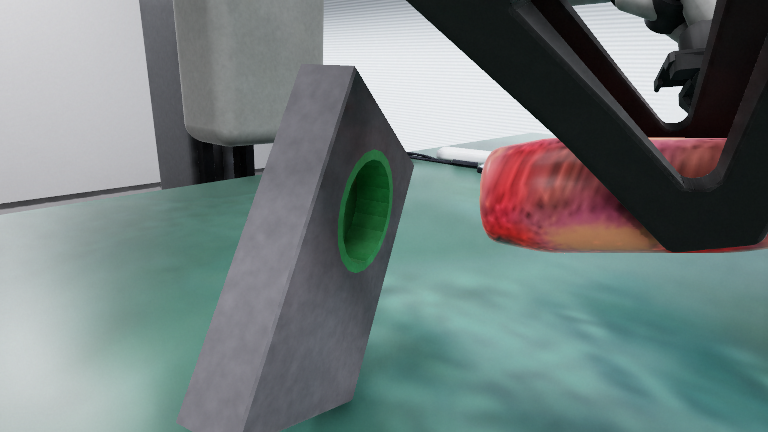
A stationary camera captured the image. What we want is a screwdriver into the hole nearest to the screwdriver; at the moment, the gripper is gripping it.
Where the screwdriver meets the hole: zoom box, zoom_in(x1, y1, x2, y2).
zoom_in(350, 0, 690, 340)
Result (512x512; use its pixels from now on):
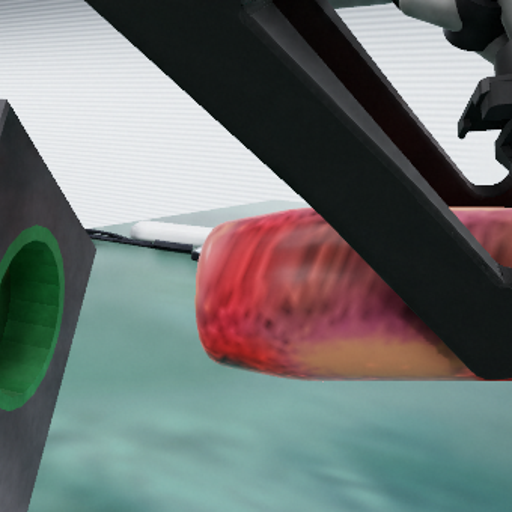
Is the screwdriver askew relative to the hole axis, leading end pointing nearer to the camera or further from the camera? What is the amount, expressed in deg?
further, 9°
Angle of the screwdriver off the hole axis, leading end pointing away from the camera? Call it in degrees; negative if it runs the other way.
9
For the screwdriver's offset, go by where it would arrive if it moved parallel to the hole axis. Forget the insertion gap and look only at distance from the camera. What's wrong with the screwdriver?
Too far from the camera.
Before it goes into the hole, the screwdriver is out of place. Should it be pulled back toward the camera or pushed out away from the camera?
Pulled back
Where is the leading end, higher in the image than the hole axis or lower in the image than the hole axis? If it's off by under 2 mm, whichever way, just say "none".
higher
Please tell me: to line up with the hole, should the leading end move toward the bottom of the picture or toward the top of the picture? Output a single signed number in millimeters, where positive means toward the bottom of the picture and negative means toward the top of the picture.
10.6
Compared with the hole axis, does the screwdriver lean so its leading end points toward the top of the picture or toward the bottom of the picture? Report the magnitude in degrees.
down, 8°
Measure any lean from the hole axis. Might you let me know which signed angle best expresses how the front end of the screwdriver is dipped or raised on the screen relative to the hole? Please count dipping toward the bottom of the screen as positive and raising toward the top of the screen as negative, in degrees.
+8°
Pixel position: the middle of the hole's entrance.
(28, 319)
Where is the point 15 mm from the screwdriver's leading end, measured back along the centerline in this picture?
(297, 294)
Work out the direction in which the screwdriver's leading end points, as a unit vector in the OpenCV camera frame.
[-0.86, -0.03, 0.52]
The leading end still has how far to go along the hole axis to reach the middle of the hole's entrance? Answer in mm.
33.1 mm
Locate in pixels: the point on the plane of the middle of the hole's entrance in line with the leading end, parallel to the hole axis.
(50, 270)
